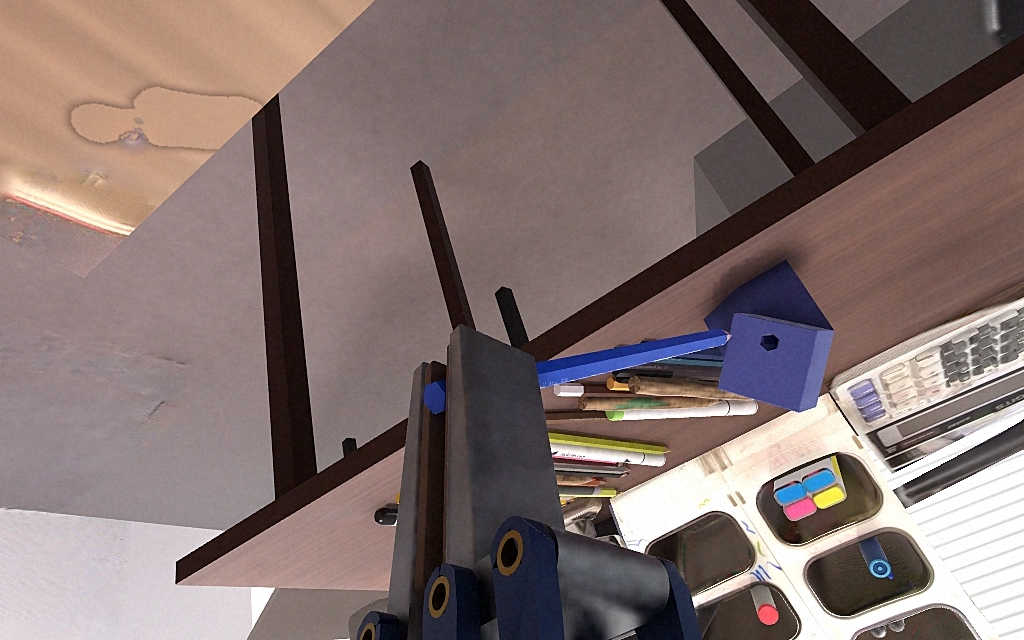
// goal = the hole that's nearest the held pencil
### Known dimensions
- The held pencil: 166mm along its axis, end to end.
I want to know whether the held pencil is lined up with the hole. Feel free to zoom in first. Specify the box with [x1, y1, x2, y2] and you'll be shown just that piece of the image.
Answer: [710, 250, 820, 360]
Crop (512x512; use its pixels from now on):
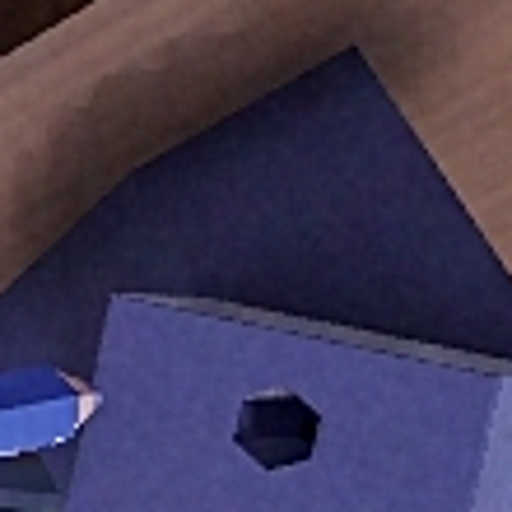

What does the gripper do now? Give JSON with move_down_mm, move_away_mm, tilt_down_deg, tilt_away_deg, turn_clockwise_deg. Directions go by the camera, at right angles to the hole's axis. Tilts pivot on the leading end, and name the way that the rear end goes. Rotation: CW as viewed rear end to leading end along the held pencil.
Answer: {"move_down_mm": 3.7, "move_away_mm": -5.1, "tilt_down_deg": -4, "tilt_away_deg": 0, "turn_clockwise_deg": 0}

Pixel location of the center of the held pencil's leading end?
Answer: (96, 395)

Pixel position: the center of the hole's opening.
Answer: (276, 428)

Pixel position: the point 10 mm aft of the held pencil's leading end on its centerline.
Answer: (51, 404)

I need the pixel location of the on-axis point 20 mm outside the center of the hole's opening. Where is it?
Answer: (201, 432)

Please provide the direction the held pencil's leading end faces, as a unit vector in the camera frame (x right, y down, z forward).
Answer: [0.65, -0.07, 0.76]

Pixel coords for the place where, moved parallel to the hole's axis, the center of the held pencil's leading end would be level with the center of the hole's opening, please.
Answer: (221, 392)

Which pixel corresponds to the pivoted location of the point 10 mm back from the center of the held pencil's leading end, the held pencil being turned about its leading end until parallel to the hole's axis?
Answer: (51, 396)
